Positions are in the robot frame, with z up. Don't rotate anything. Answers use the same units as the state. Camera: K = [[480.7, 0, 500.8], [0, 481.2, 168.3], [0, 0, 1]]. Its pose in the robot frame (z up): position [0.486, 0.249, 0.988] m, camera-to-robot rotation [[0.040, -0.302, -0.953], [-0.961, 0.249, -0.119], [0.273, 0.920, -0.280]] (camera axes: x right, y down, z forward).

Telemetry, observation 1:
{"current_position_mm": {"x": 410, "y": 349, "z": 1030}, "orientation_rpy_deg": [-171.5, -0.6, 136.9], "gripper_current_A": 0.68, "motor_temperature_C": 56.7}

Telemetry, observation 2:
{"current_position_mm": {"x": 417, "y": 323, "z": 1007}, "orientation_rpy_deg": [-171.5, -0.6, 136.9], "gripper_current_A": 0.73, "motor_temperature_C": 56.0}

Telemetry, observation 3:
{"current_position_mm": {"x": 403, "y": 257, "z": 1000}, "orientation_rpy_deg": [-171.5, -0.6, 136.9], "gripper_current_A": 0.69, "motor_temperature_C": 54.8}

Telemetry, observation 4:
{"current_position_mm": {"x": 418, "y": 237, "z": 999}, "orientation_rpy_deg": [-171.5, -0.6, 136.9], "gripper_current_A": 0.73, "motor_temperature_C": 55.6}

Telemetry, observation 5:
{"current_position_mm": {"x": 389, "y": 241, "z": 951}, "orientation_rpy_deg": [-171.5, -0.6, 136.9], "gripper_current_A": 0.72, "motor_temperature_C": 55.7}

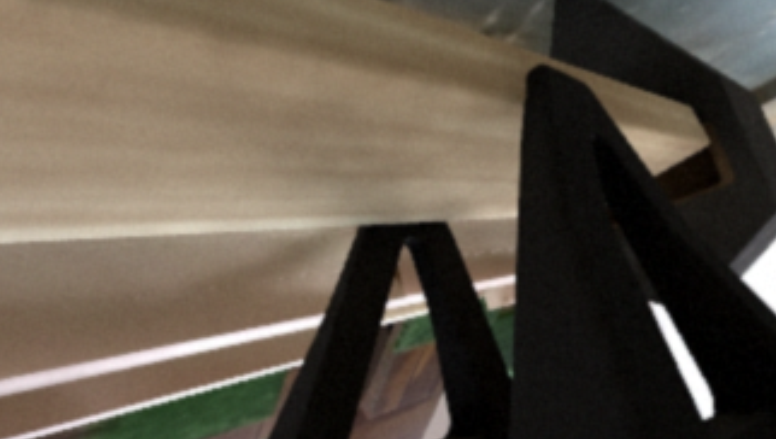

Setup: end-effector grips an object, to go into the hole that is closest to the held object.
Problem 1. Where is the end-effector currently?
{"x": 389, "y": 241, "z": 951}
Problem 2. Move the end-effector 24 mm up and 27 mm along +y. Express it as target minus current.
{"x": 0, "y": 27, "z": 24}
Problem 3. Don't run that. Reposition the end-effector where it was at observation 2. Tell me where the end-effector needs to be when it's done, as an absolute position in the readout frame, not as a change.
{"x": 417, "y": 323, "z": 1007}
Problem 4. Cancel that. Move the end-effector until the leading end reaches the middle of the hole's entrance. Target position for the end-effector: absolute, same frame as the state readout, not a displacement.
{"x": 384, "y": 241, "z": 957}
